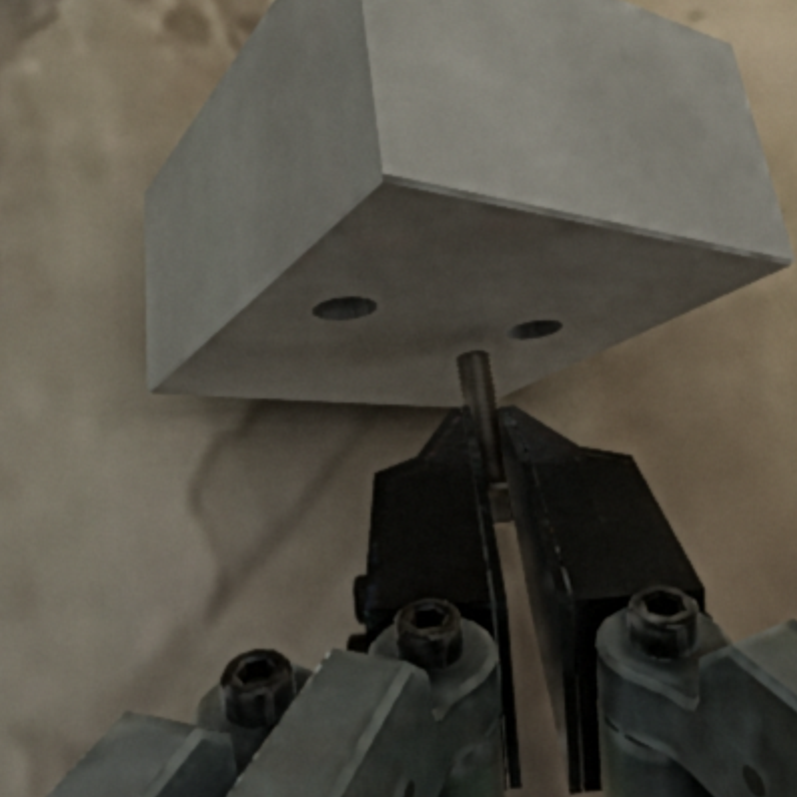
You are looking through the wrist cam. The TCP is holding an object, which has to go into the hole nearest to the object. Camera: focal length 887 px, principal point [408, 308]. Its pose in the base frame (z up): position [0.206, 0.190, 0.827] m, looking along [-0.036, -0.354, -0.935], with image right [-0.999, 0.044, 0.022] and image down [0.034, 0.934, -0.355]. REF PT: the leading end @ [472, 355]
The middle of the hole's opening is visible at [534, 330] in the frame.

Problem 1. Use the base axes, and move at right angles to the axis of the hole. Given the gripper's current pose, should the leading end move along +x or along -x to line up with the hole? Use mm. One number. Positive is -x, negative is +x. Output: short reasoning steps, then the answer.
Move right ≈ 10.2 mm, along [-0.98, -0.07, 0.17]
Move farther from the camera ≈ 2.5 mm, along [-0.17, -0.01, -0.99]
x: 10.2 × -0.98 + 2.5 × -0.17 = -10.4 mm
Answer: 10.4
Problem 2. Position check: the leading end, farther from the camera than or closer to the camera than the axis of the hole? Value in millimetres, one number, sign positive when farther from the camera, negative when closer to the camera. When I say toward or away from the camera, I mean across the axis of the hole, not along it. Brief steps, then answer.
Leading end at [472, 355], hole at [534, 330]
Gap along the axis ≈ 3.3 mm
Pushed straight in, it lands at [469, 335]
Its miss has a component of 5.0 px closer to the camera
Scale that way ≈ 1.95 px/mm
Offset = 5.0 / 1.95 = 2.6 mm
Answer: -2.6
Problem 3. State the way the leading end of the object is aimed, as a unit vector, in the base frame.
[0.07, -1.00, 0.01]
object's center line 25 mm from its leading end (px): [496, 515]
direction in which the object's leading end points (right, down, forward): [-0.12, -0.93, 0.34]
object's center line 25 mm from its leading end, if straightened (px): [497, 515]
